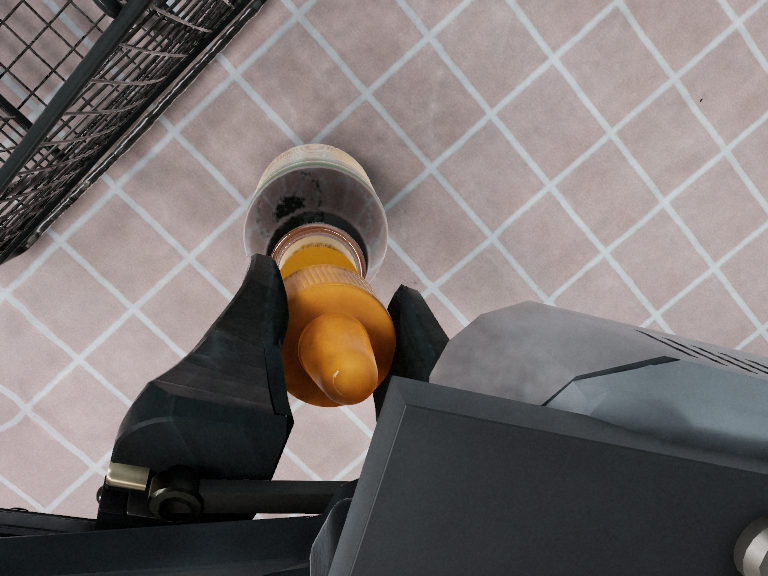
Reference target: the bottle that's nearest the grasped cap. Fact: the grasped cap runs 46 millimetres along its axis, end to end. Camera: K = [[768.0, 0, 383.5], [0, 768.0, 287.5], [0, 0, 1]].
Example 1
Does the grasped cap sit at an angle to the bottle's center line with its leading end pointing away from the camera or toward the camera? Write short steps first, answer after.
Leading end at x=322, y=325
30 mm back along its center line: x=339, y=360
If it were straight, that would be at x=324, y=371
The difference has a component of 9.9 px toward the camera
At about 4.31 px/mm, that's 9.9 / 4.31 = 2.3 mm
Its tail end leans asin(2.3 / 30) = 4° that way, so its leading end points away from the camera
Answer: away

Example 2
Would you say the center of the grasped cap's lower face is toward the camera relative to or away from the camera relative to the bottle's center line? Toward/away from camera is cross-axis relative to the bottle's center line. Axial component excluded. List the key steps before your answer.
Leading end at x=322, y=325, bottle at x=318, y=287
Gap along the axis ≈ 39.5 mm
Pushed straight on, it lands at x=320, y=282
Its miss has a component of 5.4 px toward the camera
Scale that way ≈ 3.18 px/mm
Offset = 5.4 / 3.18 = 1.7 mm
Answer: toward

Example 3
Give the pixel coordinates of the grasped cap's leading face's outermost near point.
x=319, y=264

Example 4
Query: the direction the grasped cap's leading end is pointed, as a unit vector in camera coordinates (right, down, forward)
[-0.20, -0.20, 0.96]
